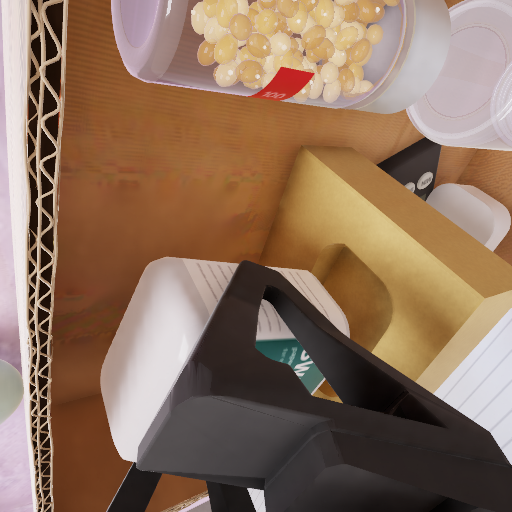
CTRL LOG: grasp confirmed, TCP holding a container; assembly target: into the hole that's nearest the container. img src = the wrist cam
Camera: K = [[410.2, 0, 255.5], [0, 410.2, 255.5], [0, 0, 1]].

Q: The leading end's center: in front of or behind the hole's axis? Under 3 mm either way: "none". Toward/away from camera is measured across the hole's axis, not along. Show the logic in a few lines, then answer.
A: Leading end at (285, 350), hole at (331, 322)
Gap along the axis ≈ 20.5 mm
Pushed straight in, it lands at (324, 338)
Its miss has a component of 12.0 px away from the viewer
Scale that way ≈ 1.58 px/mm
Offset = 12.0 / 1.58 = 7.6 mm
Answer: Behind
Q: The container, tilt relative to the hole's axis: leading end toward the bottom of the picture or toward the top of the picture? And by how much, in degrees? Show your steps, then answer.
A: Leading end at (285, 350)
50 mm back along its center line: (171, 359)
If it were straight, that would be at (165, 387)
The difference has a component of 25.1 px toward the top of the picture
At about 3.18 px/mm, that's 25.1 / 3.18 = 7.9 mm
Its rear end leans asin(7.9 / 50) = 9° that way, so its leading end points toward the bottom of the picture
Answer: Down, 9 degrees
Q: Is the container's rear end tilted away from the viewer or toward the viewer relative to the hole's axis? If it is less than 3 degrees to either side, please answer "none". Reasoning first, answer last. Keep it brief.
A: If it were straight, the container would be seen about 56° from end-on
It's seen about 47° from end-on
Its rear end leans 56 - 47 = 9° toward the viewer, so its leading end points away from the viewer
Answer: Toward
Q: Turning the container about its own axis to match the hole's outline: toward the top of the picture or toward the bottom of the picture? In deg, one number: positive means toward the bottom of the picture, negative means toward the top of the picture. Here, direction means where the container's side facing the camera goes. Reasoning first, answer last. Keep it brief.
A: Across its leading end, its midline runs from (262, 313) to (312, 394)
Matched to the hole, that would run from (262, 313) to (313, 394)
So it's rolled about 1° toward the bottom of the picture
Answer: -1
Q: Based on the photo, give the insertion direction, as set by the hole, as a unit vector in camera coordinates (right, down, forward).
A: [0.83, -0.11, 0.55]
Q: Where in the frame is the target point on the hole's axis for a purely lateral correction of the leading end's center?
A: (292, 333)
